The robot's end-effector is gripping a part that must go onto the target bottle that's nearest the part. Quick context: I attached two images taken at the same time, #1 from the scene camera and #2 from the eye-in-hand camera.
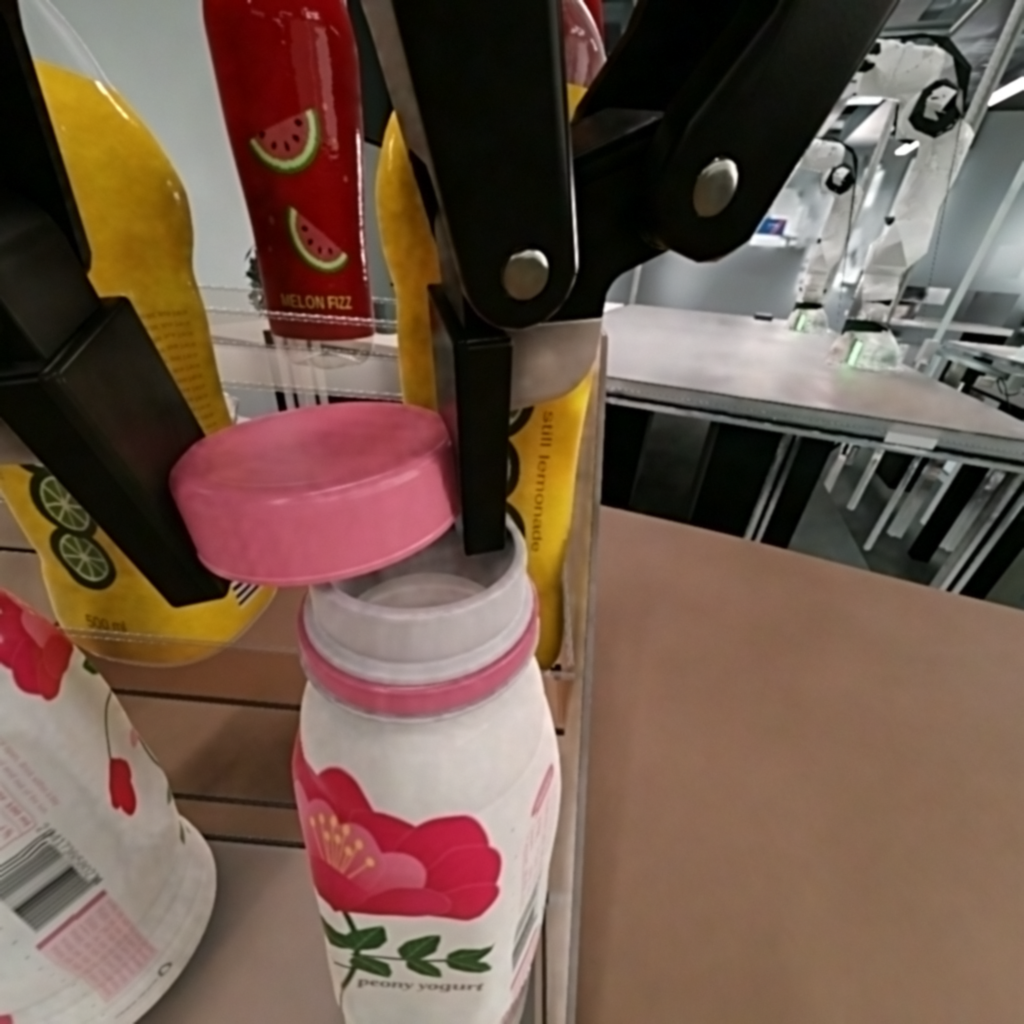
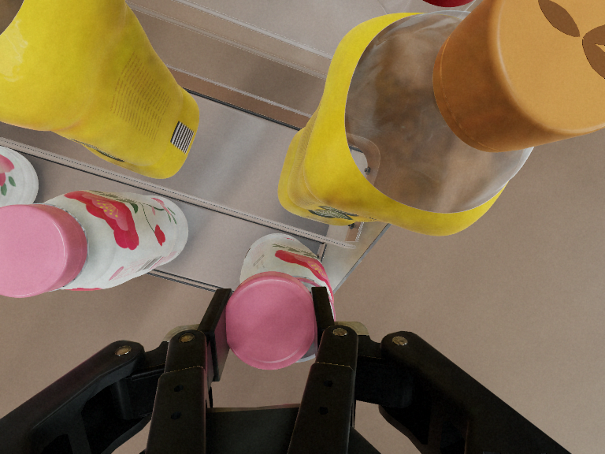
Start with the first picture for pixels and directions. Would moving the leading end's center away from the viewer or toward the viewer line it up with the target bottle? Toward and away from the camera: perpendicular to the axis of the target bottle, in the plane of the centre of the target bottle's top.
Toward
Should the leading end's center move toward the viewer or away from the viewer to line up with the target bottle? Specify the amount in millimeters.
7.0 mm toward
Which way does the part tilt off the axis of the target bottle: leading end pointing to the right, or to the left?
Right
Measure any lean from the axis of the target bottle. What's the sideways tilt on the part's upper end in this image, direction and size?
Left, 5°
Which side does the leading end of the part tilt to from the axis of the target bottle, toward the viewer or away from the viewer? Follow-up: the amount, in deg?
2° toward
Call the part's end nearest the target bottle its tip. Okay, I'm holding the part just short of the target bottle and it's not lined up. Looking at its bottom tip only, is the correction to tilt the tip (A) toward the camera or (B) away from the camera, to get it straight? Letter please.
B
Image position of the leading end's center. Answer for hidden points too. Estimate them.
(340, 507)
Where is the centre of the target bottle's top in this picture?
(421, 542)
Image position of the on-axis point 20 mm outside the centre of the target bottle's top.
(415, 423)
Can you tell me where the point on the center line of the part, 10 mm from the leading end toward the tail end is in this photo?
(325, 450)
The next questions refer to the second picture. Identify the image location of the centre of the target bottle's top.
(298, 326)
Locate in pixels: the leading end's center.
(271, 315)
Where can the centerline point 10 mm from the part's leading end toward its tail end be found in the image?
(270, 322)
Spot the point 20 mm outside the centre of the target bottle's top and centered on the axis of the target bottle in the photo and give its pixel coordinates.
(303, 341)
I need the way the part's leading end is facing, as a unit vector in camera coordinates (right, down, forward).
[-0.03, -0.01, 1.00]
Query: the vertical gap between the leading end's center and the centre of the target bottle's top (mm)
3.8
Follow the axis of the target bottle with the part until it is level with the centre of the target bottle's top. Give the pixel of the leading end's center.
(271, 313)
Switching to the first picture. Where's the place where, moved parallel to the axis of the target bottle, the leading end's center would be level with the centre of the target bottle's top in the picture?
(343, 527)
